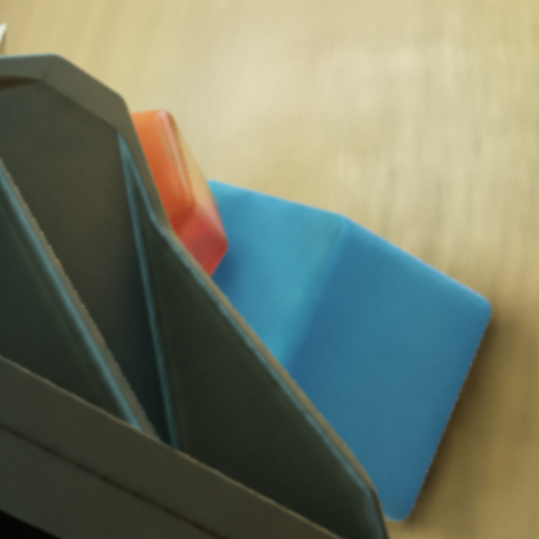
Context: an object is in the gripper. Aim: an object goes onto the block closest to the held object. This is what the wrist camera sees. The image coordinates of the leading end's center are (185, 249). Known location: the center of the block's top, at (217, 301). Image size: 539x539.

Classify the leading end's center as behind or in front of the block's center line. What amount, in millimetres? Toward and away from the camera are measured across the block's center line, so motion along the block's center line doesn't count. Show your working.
Leading end at (185, 249), block at (217, 301)
Gap along the axis ≈ 1.8 mm
Pushed straight on, it lands at (194, 254)
Its miss has a component of 40.6 px away from the viewer
Scale that way ≈ 5.12 px/mm
Offset = 40.6 / 5.12 = 7.9 mm
=> Behind, 7.9 mm
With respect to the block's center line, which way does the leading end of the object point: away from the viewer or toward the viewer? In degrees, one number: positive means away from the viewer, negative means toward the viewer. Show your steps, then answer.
If it were straight, the object would be seen about 51° from end-on
It's seen about 48° from end-on
Its back end leans 51 - 48 = 3° toward the viewer, so its leading end points away from the viewer
=> +3
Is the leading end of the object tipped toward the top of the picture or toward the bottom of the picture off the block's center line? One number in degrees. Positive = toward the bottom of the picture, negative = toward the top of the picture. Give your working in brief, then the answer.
Leading end at (185, 249)
10 mm back along its center line: (131, 223)
If it were straight, that would be at (129, 221)
The difference has a component of 0.7 px toward the bottom of the picture
At about 7.91 px/mm, that's 0.7 / 7.91 = 0.1 mm
Its back end leans asin(0.1 / 10) = 1° that way, so its leading end points toward the top of the picture
=> -1
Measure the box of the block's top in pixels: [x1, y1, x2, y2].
[105, 171, 343, 458]
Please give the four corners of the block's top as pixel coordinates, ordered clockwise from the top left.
(197, 171), (343, 213), (240, 458), (105, 379)
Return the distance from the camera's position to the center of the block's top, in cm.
16.7 cm
